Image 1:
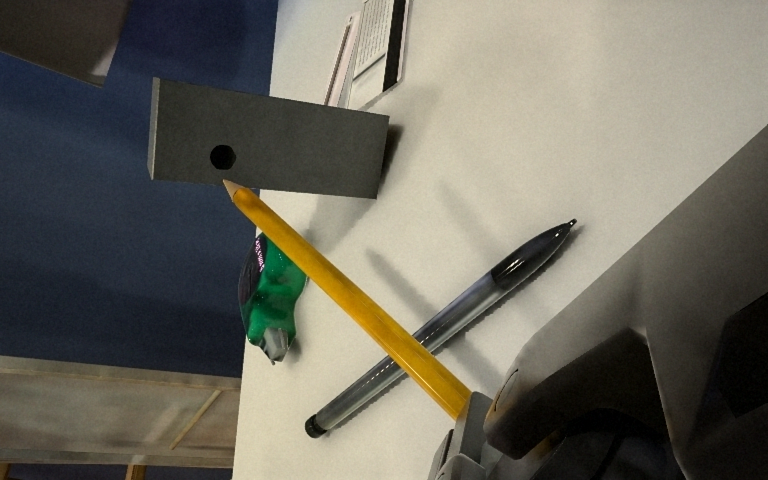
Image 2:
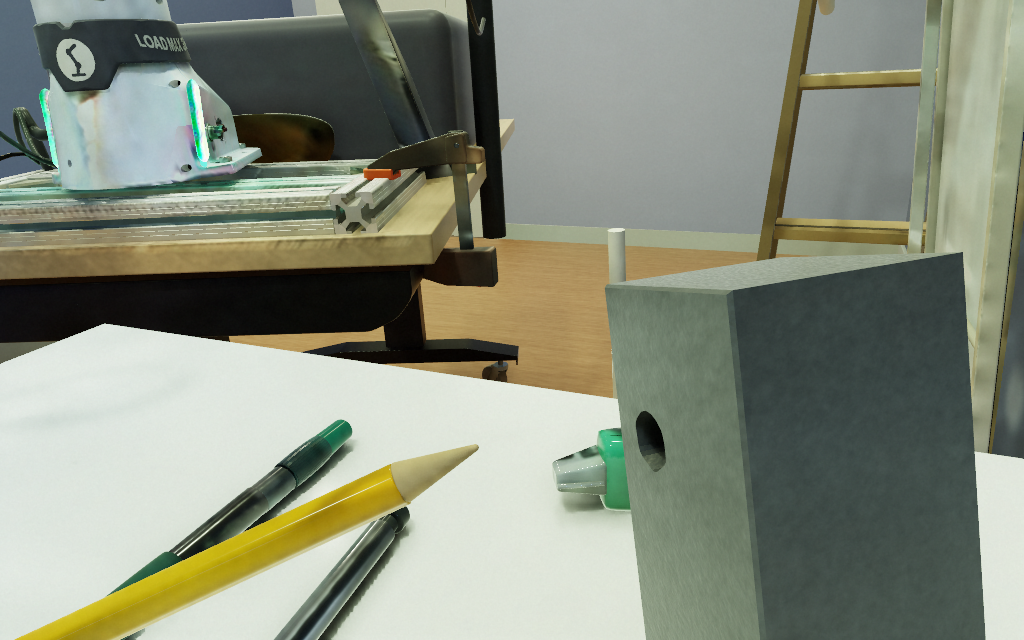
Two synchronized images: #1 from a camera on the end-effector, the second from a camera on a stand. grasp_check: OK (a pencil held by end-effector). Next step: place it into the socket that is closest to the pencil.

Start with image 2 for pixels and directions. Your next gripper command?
Swing the pencil's tail end 13° up in the image and 19° towards the camera, pivoting on its leading end. Shift the pencil 5.1 mm down in the image and 3.5 mm towards the camera. Then push it straight in.
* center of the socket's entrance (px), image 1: (223, 157)
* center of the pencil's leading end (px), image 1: (223, 180)
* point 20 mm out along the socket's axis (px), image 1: (232, 164)
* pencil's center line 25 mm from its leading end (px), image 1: (257, 211)
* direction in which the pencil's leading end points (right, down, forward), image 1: [-0.62, -0.48, 0.62]
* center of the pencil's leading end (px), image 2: (478, 446)
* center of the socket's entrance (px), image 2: (650, 441)
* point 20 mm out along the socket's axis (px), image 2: (535, 467)
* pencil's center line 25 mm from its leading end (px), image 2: (338, 511)
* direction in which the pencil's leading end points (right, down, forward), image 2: [0.90, -0.43, -0.02]
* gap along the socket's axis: 27.6 mm
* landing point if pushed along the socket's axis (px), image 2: (634, 413)
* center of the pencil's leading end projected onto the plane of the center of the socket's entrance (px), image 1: (212, 168)
